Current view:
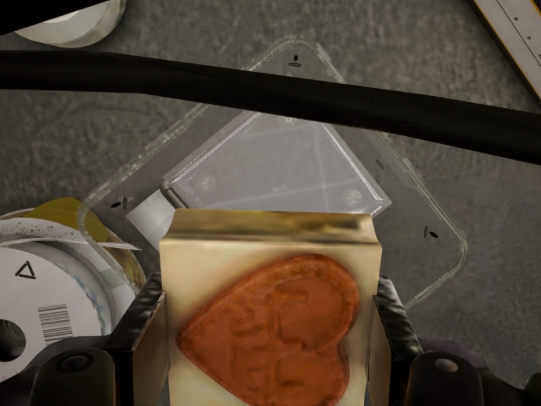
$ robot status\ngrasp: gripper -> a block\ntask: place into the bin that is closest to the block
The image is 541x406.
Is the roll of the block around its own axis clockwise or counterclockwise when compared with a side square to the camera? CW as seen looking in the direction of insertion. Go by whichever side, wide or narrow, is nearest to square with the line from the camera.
counterclockwise

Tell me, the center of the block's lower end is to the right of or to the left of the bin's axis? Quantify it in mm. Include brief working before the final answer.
Leading end at [272, 292], bin at [278, 237]
Gap along the axis ≈ 29.6 mm
Pushed straight in, it lands at [274, 256]
Its miss has a component of 3.0 px left
Scale that way ≈ 2.95 px/mm
Offset = 3.0 / 2.95 = 1.0 mm
So: 1.0 mm left

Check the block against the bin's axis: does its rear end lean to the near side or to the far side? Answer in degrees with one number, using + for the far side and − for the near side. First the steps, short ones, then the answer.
If it were straight, the block would be seen about 24° from end-on
It's seen about 36° from end-on
Its rear end leans 36 - 24 = 12° to the far side, so its leading end points to the near side
So: +12

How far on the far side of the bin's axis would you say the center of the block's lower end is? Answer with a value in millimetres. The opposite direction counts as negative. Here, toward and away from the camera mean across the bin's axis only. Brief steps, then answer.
Leading end at [272, 292], bin at [278, 237]
Gap along the axis ≈ 29.6 mm
Pushed straight in, it lands at [274, 256]
Its miss has a component of 19.1 px to the far side
Scale that way ≈ 2.84 px/mm
Offset = 19.1 / 2.84 = 6.7 mm
So: +6.7

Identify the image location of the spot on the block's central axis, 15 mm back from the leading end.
[270, 328]

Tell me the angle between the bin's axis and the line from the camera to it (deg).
17

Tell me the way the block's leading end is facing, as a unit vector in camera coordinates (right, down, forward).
[-0.04, -0.36, 0.93]

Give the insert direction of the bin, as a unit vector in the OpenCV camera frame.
[-0.06, -0.15, 0.99]

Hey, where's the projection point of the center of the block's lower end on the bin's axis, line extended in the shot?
[277, 269]

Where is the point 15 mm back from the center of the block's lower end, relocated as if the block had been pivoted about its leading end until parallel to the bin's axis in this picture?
[271, 317]
